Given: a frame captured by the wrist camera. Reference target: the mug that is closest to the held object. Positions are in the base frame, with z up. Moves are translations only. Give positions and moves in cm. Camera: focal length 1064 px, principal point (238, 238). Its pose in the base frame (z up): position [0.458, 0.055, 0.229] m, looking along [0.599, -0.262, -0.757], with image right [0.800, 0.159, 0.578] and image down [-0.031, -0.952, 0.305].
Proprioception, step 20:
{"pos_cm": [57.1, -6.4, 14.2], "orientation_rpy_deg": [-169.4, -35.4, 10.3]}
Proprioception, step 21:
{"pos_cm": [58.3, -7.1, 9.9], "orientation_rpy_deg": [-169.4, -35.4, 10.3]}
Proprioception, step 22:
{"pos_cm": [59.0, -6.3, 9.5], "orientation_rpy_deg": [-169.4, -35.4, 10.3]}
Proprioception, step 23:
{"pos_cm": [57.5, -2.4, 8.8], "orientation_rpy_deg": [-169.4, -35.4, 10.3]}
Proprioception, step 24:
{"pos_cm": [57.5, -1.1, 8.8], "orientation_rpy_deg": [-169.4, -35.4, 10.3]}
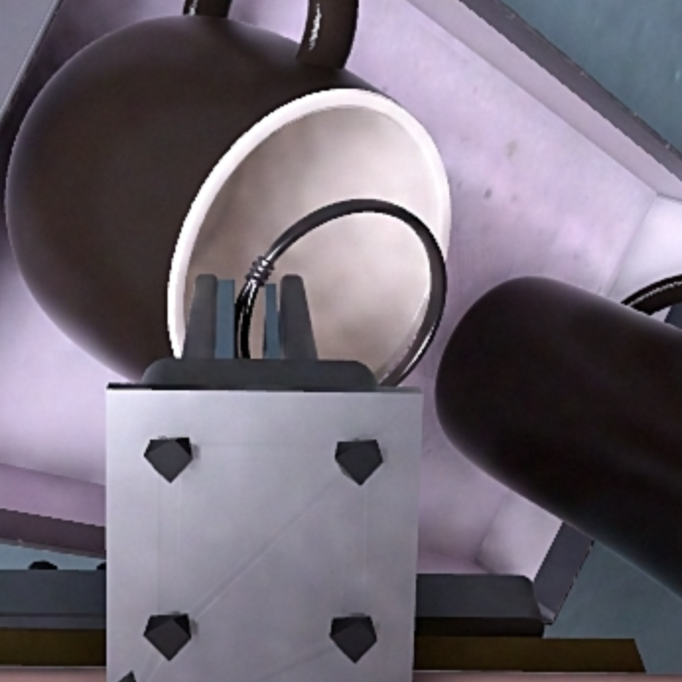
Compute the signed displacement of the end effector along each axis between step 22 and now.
[-1.5, 5.2, -0.7]
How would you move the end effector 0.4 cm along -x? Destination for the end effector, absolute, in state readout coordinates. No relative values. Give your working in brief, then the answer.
Now at [57.5, -1.1, 8.8]
Move by [-0.4, 0.0, 0.0]
x: 57.5 - 0.4 = 57.1
y: -1.1 + 0.0 = -1.1
z: 8.8 + 0.0 = 8.8
Answer: [57.1, -1.1, 8.8]
